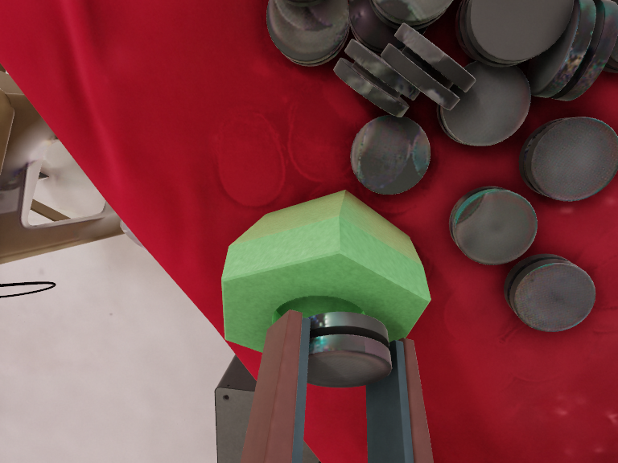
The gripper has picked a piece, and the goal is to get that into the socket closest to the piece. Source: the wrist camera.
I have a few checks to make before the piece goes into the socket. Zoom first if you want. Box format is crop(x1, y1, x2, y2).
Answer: crop(210, 210, 450, 450)
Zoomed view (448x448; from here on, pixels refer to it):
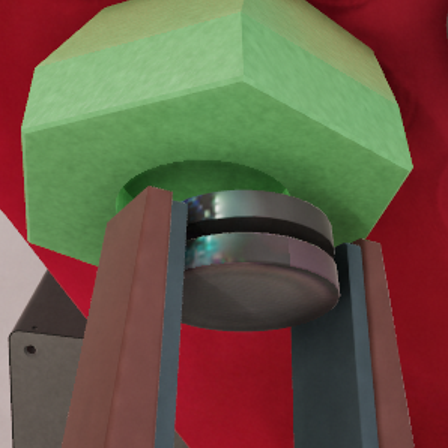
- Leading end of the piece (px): (241, 231)
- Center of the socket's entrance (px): (204, 210)
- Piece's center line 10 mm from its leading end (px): (243, 284)
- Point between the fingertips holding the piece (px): (243, 243)
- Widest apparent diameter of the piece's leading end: 179 px
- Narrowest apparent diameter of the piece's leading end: 79 px
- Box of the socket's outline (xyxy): [115, 160, 292, 251]
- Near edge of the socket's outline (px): (201, 159)
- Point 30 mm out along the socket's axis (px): (203, 366)
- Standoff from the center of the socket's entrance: 8.1 mm
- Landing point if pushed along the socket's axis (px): (239, 194)
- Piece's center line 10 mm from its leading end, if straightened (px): (243, 283)
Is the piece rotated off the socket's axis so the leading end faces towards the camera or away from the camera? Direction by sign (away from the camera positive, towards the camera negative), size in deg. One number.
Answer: -3
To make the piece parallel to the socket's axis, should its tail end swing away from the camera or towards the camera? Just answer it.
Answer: Towards
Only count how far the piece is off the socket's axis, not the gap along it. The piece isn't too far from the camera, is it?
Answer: No, it isn't.
